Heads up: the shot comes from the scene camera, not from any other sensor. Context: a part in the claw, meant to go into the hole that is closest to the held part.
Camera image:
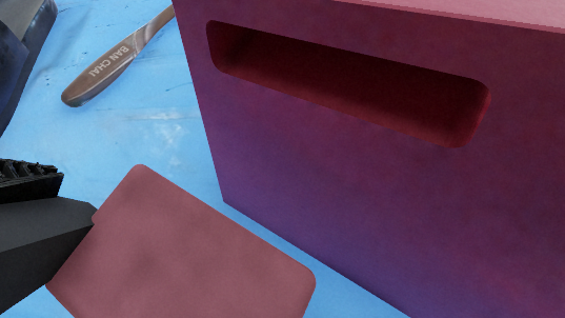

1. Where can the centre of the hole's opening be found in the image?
(312, 74)
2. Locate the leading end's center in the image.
(216, 214)
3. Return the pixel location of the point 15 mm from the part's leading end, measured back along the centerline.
(184, 266)
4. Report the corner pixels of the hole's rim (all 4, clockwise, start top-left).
(203, 17), (499, 84), (464, 153), (213, 69)
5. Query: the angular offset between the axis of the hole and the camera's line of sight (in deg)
46.3
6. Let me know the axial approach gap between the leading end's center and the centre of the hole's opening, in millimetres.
28.5
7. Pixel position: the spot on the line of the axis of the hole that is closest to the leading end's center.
(241, 166)
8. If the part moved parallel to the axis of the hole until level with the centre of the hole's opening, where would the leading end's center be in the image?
(273, 140)
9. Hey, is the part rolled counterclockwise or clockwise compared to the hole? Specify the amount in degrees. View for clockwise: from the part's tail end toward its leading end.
9.4° clockwise
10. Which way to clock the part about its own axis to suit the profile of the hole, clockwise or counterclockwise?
Counterclockwise
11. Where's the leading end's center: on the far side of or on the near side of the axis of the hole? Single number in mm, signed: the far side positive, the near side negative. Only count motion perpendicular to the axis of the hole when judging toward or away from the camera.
31.5
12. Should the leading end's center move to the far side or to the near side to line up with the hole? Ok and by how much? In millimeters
31.5 mm to the near side
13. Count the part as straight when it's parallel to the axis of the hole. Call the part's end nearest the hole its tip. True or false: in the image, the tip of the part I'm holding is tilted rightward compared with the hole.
False
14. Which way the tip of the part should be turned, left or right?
It should be turned to the right.
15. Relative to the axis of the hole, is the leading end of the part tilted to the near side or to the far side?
Near side
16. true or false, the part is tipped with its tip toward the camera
true
